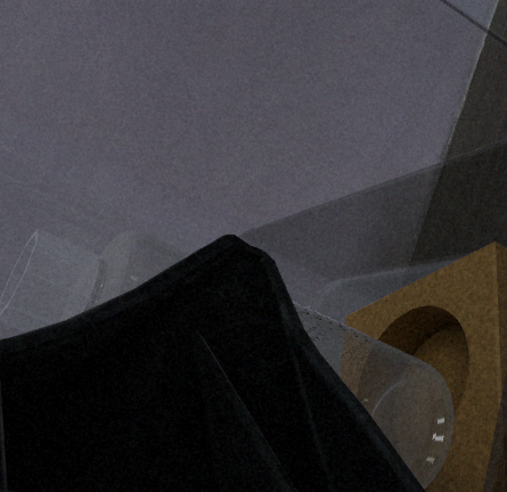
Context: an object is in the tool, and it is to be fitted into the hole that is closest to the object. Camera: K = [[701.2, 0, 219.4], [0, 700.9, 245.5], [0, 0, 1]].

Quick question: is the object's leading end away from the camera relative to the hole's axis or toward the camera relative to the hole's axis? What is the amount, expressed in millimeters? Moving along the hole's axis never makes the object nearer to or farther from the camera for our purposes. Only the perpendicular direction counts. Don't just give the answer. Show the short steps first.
Leading end at [403, 432], hole at [408, 379]
Gap along the axis ≈ 1.9 mm
Pushed straight in, it lands at [408, 434]
Its miss has a component of 20.7 px toward the camera
Scale that way ≈ 2.49 px/mm
Offset = 20.7 / 2.49 = 8.3 mm
=> toward, 8.3 mm

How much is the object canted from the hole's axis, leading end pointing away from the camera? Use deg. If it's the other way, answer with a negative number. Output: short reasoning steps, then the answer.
If it were straight, the object would be seen about 51° from end-on
It's seen about 50° from end-on
Its back end leans 51 - 50 = 1° toward the camera, so its leading end points away from the camera
=> 1
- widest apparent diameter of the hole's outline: 160 px
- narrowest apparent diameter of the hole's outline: 102 px
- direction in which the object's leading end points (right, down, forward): [0.84, 0.40, 0.35]
